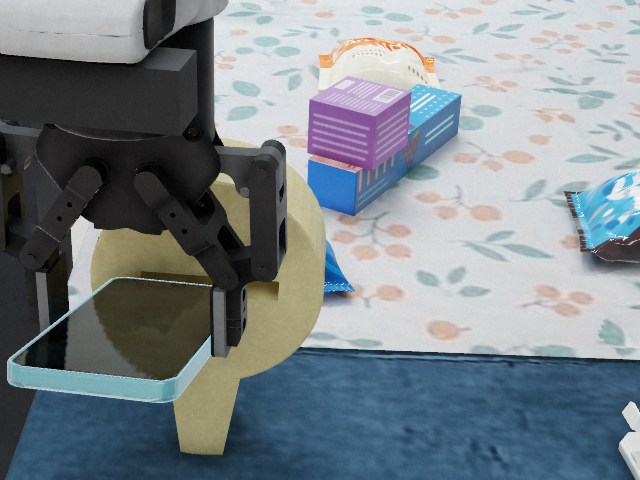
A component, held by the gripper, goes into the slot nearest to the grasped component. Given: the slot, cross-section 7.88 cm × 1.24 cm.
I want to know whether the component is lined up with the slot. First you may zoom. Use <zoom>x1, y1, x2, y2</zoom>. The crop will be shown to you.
<zoom>30, 120, 390, 480</zoom>
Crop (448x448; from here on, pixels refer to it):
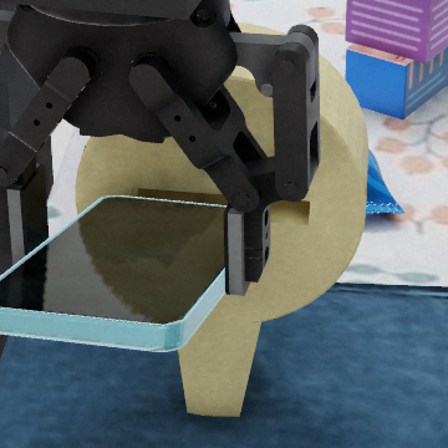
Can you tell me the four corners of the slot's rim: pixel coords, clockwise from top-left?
(131, 187), (310, 201), (308, 225), (131, 211)
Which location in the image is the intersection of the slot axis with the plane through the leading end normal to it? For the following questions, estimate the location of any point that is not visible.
(218, 213)
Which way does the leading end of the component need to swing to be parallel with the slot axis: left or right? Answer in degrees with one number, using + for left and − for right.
11
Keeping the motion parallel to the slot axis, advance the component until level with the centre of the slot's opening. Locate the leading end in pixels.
(190, 205)
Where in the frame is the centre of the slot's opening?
(220, 206)
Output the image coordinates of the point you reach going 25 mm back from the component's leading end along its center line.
(172, 227)
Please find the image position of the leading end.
(188, 212)
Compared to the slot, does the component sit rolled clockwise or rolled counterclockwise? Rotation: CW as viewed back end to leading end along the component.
counterclockwise
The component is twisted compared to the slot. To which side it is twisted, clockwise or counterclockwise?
Counterclockwise
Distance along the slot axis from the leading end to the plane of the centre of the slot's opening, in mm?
6 mm
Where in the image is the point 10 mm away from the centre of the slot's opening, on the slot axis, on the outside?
(217, 218)
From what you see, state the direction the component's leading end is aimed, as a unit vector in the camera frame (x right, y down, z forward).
[0.15, -0.22, 0.96]
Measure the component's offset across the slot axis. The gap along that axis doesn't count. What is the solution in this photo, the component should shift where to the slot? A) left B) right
B
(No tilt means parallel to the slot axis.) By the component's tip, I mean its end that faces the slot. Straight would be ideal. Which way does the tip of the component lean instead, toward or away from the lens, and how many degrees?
Away from the lens, 14°
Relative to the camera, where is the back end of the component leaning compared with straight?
Toward the camera
